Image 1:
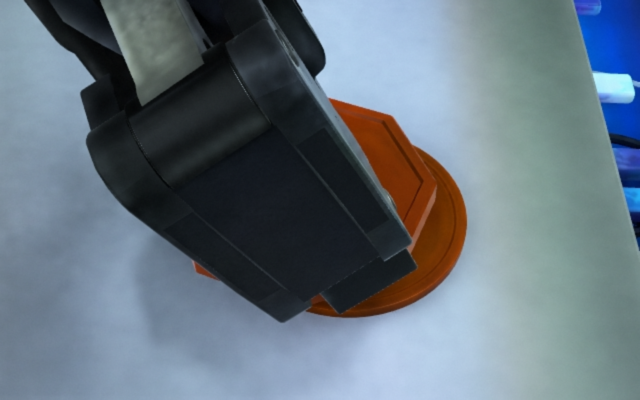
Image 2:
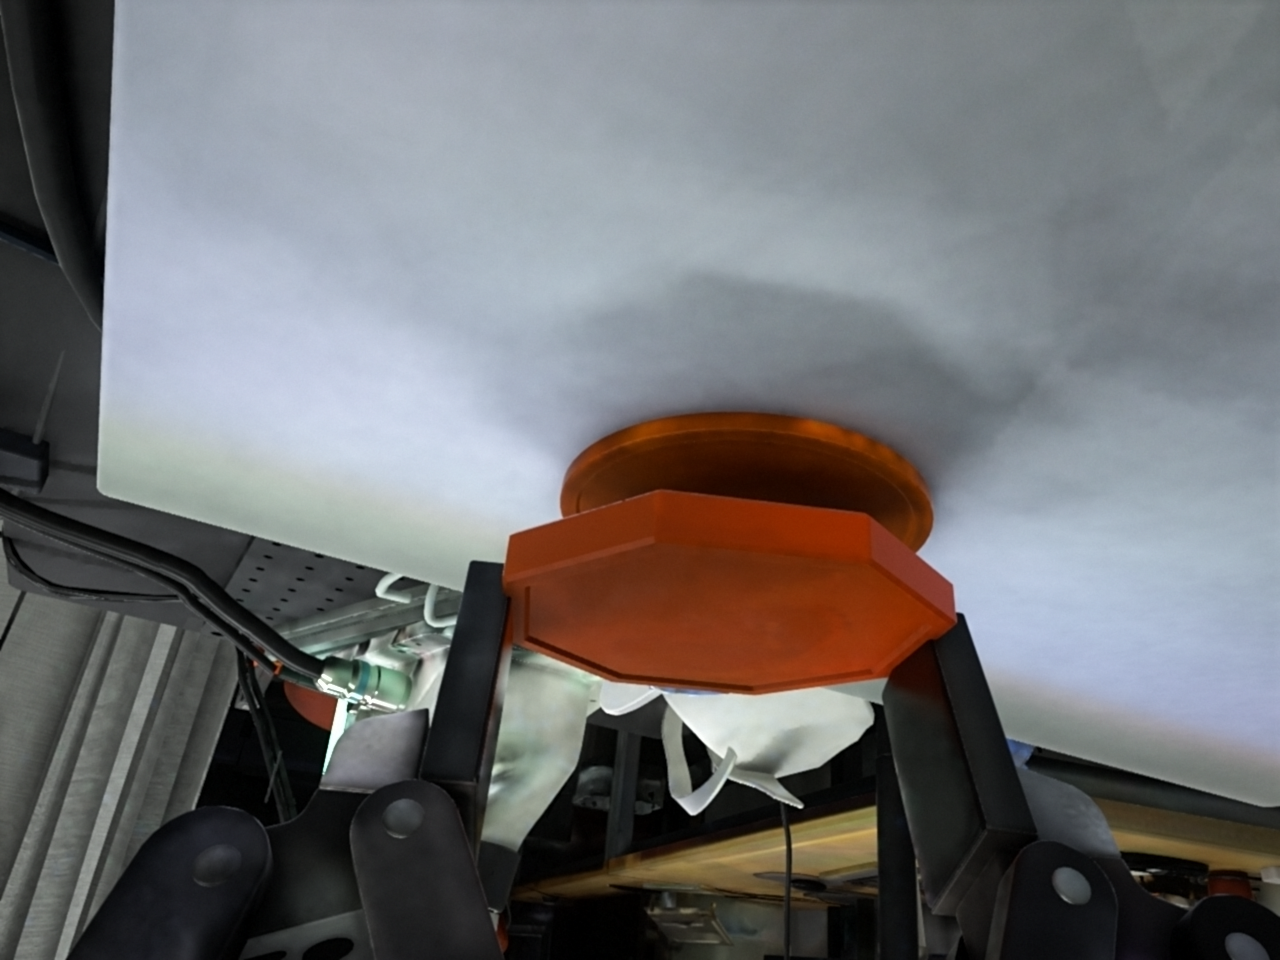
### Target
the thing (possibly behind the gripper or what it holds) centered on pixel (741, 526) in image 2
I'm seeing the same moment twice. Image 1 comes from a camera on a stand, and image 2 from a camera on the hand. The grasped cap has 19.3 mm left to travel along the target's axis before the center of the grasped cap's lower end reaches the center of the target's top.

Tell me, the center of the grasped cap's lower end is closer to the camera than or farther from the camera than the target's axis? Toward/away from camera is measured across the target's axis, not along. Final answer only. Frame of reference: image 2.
closer
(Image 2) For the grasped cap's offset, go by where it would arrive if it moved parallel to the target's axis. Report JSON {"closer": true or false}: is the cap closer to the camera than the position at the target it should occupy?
{"closer": true}
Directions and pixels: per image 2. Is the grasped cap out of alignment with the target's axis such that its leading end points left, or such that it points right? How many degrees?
1 degree left
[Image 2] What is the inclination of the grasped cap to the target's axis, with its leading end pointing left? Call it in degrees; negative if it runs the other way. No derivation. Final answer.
+1
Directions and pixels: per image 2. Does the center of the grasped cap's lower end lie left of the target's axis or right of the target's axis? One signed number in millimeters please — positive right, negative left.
-3.4
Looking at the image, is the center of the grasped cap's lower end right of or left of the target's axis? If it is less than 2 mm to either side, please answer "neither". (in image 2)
left
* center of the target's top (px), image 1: (348, 212)
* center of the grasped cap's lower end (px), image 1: (300, 198)
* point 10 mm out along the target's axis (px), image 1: (348, 188)
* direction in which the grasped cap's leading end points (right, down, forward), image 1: [0.02, 0.66, 0.75]
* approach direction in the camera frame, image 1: [0.01, 0.65, 0.76]
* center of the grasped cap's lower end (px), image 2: (717, 589)
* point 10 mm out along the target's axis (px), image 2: (738, 577)
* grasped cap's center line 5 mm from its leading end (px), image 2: (716, 620)
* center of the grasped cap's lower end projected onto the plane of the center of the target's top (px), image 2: (723, 480)
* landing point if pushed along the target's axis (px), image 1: (302, 245)
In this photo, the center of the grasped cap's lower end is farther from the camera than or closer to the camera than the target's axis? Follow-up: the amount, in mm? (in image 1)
11.8 mm closer
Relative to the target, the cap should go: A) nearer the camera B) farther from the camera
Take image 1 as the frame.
B
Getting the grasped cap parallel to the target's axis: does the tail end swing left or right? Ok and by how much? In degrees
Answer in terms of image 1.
1 degree right
